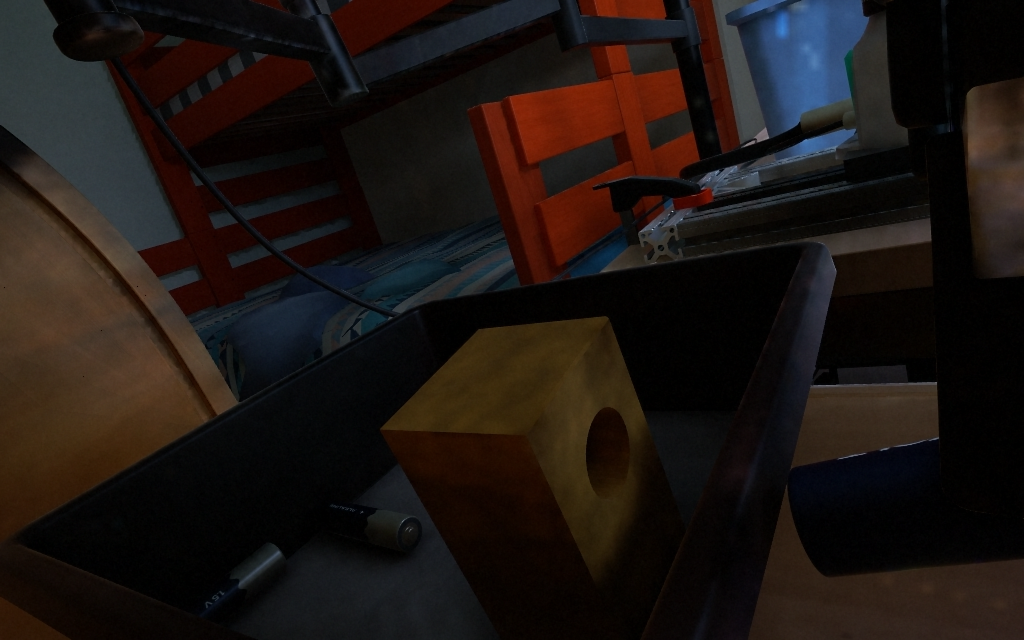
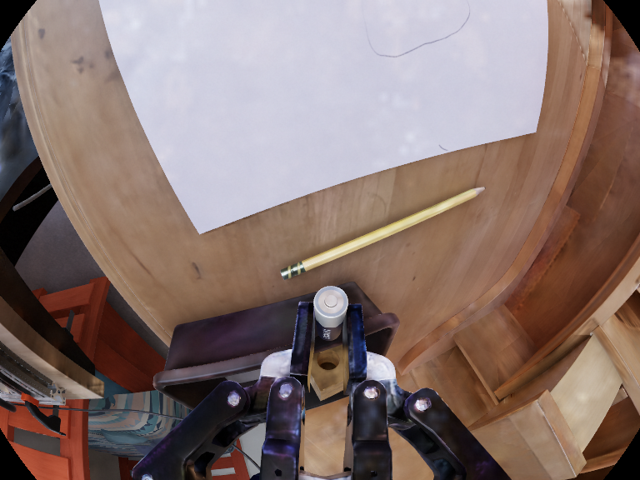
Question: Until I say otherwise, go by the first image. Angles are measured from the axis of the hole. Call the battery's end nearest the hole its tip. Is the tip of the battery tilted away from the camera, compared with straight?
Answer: Yes
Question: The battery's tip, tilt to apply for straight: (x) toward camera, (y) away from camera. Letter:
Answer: x
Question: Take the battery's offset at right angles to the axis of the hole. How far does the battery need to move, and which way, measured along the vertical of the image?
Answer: 7 mm toward the top
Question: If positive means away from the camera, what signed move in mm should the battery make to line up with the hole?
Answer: -3 mm
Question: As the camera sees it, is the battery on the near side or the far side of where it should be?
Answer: the far side
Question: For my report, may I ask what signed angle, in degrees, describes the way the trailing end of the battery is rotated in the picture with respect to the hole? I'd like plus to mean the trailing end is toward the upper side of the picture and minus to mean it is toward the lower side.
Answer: +15°
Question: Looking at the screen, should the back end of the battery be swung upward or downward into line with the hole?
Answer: downward
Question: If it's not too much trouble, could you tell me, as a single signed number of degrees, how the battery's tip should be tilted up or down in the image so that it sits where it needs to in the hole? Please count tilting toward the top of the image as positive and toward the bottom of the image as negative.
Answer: +15°
